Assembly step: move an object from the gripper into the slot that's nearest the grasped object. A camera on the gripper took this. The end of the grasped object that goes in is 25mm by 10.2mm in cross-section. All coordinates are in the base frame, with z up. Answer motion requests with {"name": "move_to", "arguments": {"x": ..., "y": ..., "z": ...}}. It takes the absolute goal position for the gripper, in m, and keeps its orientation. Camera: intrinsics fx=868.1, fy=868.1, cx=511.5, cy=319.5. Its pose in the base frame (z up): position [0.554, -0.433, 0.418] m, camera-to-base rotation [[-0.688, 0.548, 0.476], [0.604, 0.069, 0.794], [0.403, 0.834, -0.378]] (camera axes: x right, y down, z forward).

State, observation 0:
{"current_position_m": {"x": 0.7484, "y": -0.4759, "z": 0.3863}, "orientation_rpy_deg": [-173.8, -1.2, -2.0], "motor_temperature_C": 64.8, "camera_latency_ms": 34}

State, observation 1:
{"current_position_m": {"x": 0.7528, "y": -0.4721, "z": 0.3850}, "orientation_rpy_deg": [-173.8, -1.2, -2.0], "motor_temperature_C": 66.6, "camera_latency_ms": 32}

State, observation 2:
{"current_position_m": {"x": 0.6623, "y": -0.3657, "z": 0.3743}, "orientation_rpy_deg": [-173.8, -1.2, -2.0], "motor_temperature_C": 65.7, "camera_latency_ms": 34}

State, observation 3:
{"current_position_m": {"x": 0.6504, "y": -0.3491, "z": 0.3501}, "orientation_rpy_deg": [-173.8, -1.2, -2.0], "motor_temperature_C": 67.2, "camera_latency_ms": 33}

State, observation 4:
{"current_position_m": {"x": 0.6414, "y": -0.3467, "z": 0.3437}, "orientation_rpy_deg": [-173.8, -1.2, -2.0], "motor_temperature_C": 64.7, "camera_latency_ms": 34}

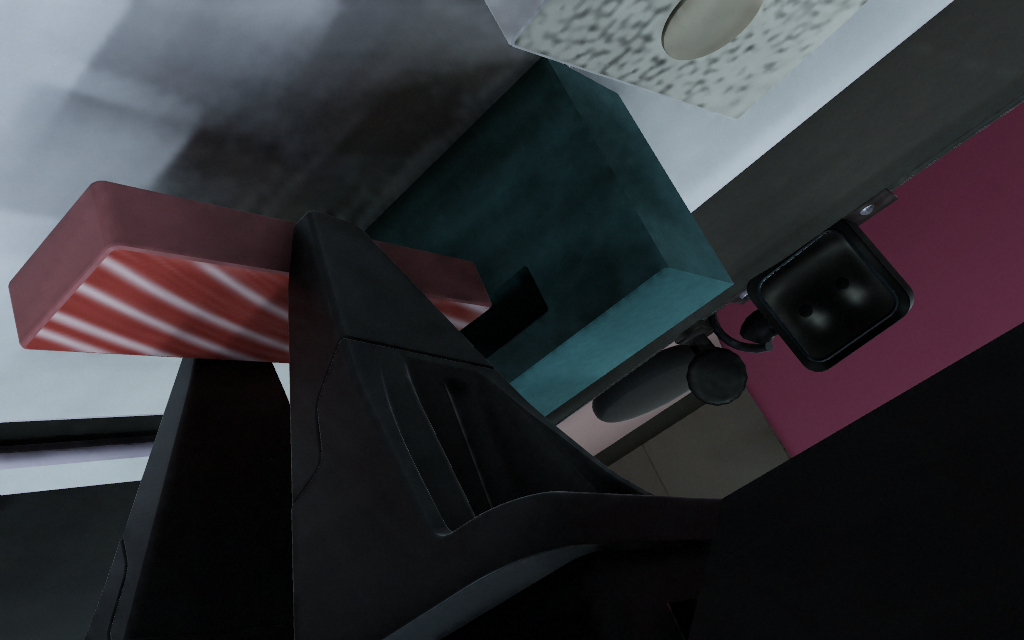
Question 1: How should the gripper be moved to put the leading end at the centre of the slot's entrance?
{"name": "move_to", "arguments": {"x": 0.6384, "y": -0.3351, "z": 0.3460}}
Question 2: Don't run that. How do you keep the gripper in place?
{"name": "move_to", "arguments": {"x": 0.6414, "y": -0.3467, "z": 0.3437}}
